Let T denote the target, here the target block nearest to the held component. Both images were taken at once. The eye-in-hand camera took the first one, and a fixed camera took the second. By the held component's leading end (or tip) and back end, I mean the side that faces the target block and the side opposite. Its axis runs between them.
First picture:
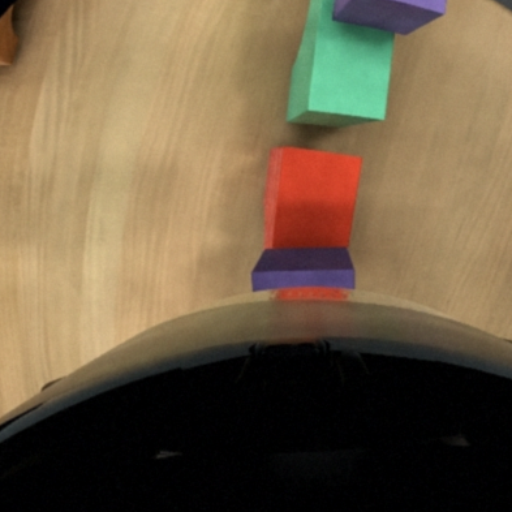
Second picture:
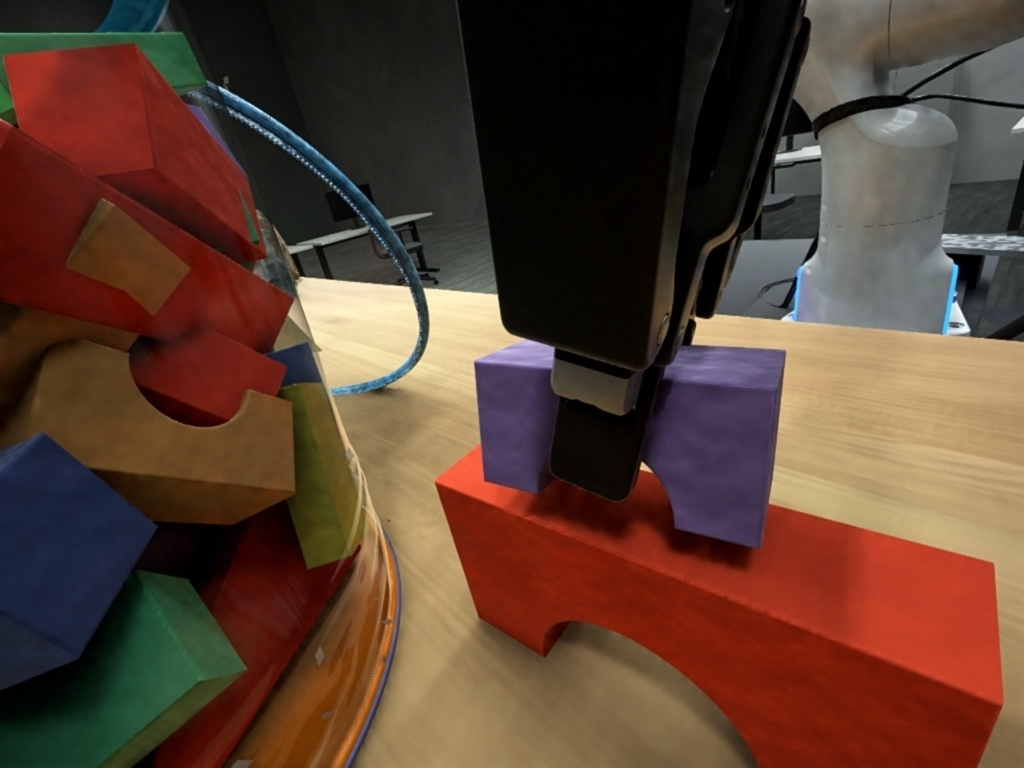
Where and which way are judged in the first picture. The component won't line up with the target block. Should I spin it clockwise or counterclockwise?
Spin it 9° clockwise.

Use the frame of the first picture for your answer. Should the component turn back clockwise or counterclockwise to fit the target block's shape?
clockwise

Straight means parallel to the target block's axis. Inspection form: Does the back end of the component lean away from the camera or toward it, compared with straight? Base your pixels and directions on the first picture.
The back end leans 6° toward the camera.

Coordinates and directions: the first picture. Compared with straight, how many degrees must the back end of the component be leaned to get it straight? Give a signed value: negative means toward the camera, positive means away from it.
+6°

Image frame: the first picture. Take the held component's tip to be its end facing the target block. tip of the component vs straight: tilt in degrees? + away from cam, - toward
+6°

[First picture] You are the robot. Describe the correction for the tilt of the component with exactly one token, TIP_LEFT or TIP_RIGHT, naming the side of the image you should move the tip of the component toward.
TIP_LEFT

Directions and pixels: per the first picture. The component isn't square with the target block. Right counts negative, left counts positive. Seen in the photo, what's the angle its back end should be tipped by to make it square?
-10°

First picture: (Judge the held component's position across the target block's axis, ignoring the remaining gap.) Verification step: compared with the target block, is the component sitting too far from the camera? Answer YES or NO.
YES
